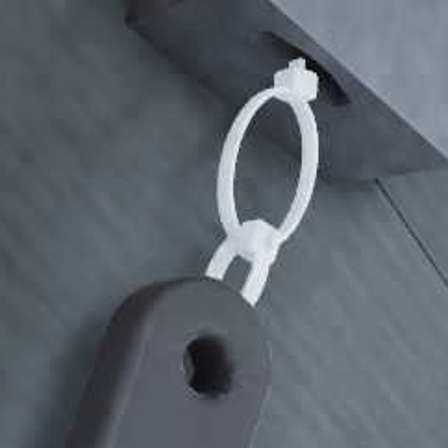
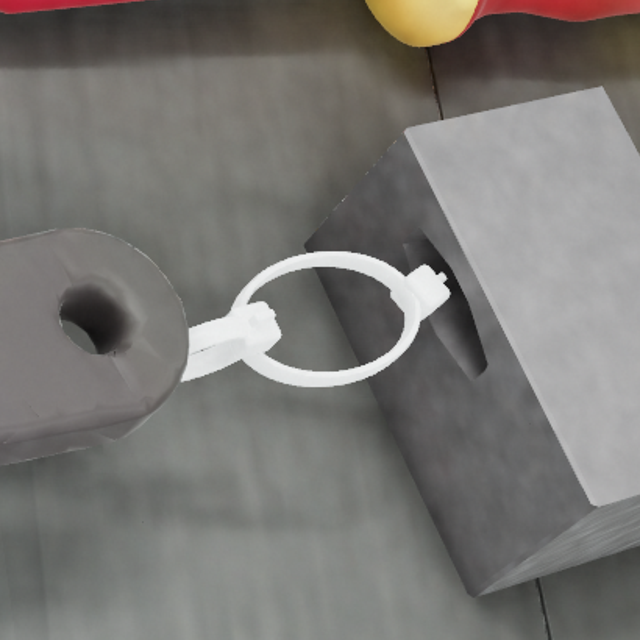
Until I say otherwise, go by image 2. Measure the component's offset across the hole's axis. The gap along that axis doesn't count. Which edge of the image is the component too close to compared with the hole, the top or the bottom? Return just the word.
top
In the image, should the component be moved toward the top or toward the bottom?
Bottom
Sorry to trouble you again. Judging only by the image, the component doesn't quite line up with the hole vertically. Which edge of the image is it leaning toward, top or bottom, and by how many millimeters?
Top, 2 mm
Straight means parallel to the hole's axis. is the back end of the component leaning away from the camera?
no
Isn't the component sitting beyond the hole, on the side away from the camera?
No
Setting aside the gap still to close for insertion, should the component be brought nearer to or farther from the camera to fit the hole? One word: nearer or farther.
farther
